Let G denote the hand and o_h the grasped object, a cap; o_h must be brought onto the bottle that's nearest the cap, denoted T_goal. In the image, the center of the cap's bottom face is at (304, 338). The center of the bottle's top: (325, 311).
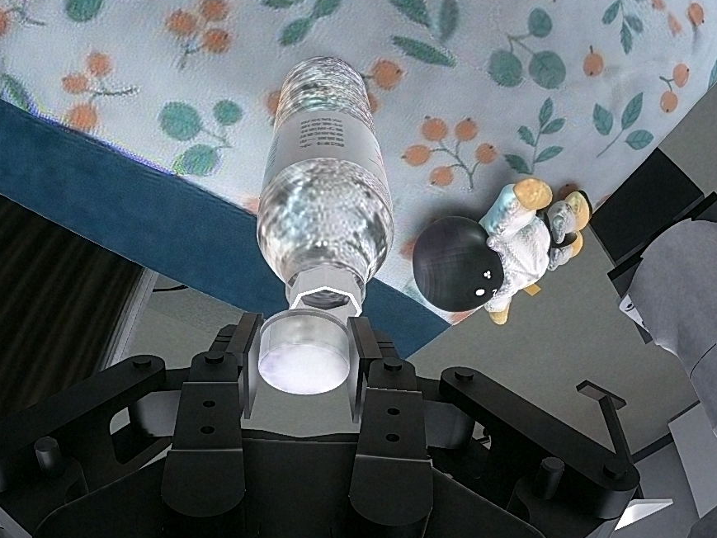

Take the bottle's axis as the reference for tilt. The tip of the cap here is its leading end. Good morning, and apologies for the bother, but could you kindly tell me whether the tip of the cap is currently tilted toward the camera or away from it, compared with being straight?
Away

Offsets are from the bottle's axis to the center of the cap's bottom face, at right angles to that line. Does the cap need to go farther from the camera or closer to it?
Closer to the camera, by 2.7 mm.

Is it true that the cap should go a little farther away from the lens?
No
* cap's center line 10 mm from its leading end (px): (303, 362)
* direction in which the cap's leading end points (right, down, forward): [0.03, -0.64, 0.77]
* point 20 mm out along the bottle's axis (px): (325, 358)
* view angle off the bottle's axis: 49.1 degrees
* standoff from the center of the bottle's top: 1.02 cm
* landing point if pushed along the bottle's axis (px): (305, 316)
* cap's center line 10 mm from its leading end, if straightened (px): (303, 362)
